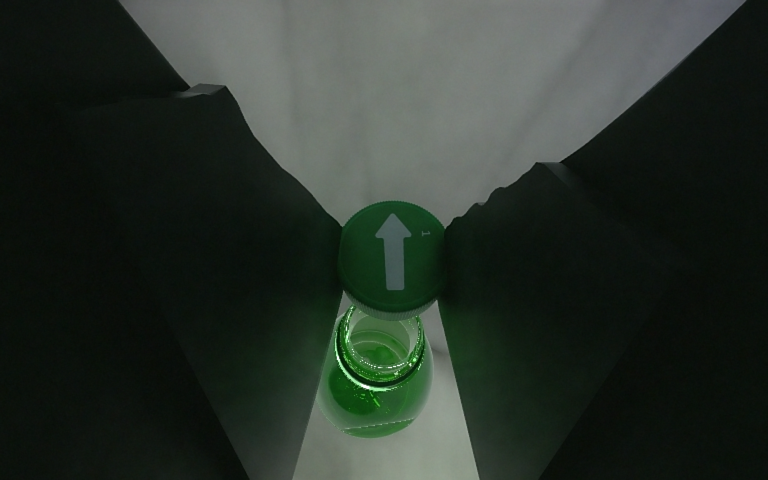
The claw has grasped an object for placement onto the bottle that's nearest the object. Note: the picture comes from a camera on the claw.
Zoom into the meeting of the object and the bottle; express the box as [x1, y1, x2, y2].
[240, 210, 510, 480]
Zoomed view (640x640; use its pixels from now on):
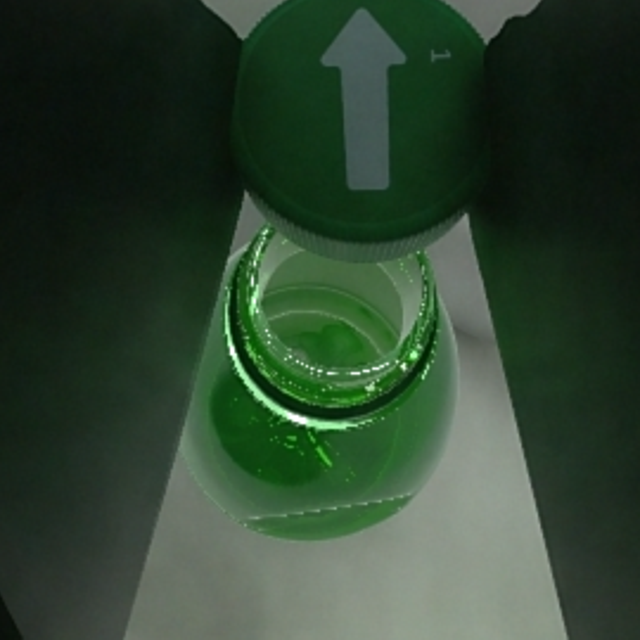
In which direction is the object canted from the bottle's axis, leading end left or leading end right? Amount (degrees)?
2.4° right
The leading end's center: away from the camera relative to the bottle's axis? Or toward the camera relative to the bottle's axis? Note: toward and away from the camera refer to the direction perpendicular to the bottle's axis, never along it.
Away
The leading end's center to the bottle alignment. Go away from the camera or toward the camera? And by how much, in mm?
12 mm toward
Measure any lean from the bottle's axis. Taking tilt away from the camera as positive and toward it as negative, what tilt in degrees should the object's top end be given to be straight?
+9.6°
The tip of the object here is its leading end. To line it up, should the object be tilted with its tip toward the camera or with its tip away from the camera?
Tilt it 9.6° with its tip toward the camera.
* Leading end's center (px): (362, 134)
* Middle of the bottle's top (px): (340, 280)
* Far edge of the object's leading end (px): (389, 24)
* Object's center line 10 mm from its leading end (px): (364, 105)
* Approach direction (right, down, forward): [-0.08, 0.52, 0.85]
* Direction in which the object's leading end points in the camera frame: [0.00, 0.39, 0.92]
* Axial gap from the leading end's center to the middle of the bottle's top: 19 mm
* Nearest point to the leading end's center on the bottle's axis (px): (354, 231)
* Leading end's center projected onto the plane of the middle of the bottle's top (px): (348, 195)
